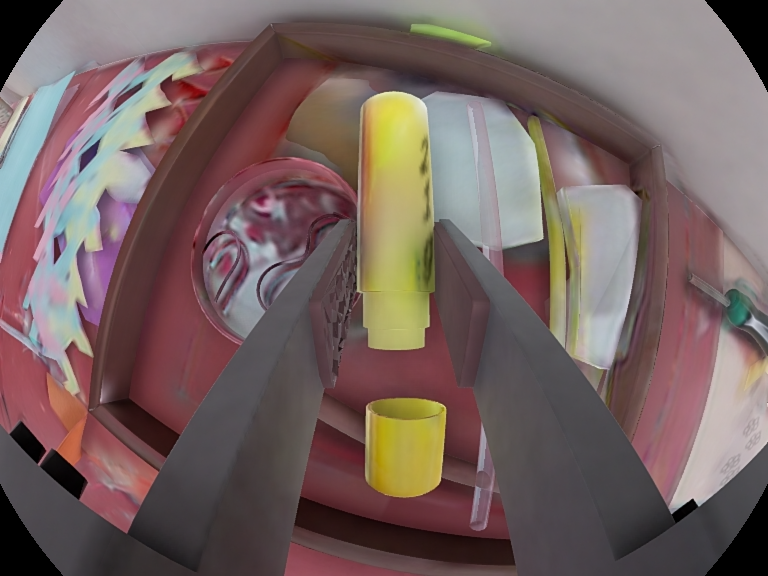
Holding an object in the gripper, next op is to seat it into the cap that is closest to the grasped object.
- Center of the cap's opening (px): (406, 407)
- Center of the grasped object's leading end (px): (396, 345)
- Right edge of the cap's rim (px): (441, 408)
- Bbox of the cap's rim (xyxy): [371, 398, 440, 419]
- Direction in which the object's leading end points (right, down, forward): [0.00, 1.00, -0.06]
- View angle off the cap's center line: 73°
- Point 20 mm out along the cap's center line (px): (408, 342)

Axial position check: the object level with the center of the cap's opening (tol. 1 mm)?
No
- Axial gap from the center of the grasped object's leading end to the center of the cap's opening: 1.88 cm
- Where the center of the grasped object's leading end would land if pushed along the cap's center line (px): (394, 404)
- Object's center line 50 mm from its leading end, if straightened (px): (398, 190)

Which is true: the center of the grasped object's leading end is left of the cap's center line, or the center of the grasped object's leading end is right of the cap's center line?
Left

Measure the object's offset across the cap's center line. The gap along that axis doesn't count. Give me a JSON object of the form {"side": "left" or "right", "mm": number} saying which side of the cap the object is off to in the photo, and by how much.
{"side": "left", "mm": 3.6}

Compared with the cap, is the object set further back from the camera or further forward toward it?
Further back

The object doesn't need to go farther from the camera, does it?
No, it doesn't.

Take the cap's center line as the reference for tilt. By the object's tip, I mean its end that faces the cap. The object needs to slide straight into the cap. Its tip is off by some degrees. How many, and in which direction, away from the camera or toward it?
3 degrees, away from the camera.

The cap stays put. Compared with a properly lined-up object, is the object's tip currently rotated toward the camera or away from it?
The tip is rotated 3° away from the camera.

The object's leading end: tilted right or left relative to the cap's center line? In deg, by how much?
Right, 1°
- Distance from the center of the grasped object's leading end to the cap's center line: 0.46 cm
